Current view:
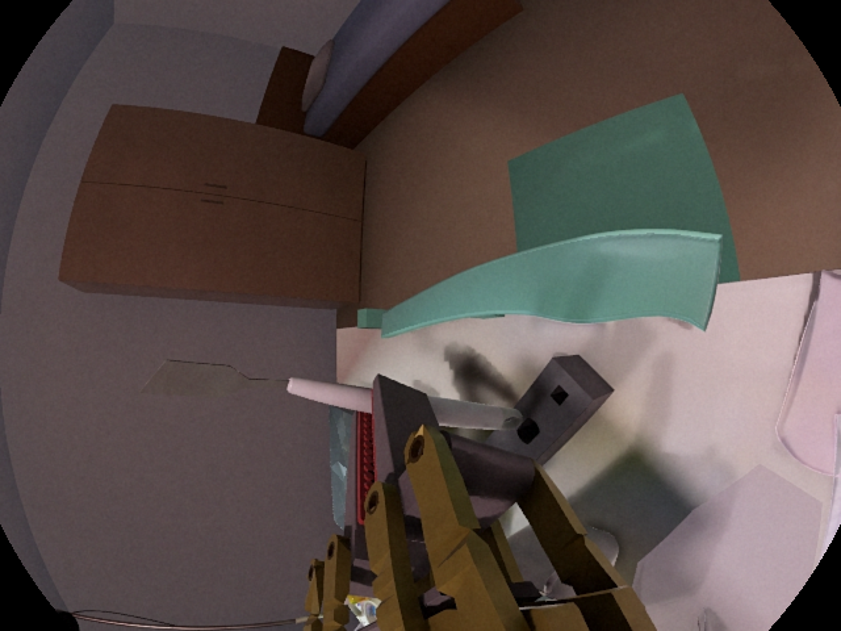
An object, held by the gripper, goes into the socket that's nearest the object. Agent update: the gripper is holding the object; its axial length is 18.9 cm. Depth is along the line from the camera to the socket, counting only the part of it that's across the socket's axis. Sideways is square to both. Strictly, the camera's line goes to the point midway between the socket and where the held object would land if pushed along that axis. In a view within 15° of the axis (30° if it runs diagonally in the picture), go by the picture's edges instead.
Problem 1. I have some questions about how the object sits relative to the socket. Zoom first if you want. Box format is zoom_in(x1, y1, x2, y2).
zoom_in(450, 360, 590, 500)
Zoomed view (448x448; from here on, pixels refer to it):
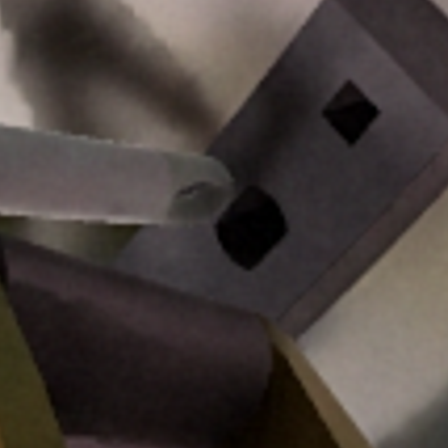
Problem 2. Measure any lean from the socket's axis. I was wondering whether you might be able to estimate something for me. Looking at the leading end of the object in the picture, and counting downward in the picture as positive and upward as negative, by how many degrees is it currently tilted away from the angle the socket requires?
+13°
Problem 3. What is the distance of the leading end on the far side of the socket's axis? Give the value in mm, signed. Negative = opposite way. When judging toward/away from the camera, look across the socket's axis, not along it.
+1.1
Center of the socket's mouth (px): (250, 228)
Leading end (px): (222, 192)
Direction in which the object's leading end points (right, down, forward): [0.79, 0.28, 0.55]
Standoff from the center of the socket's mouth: 3.7 mm
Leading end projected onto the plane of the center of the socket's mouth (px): (232, 189)
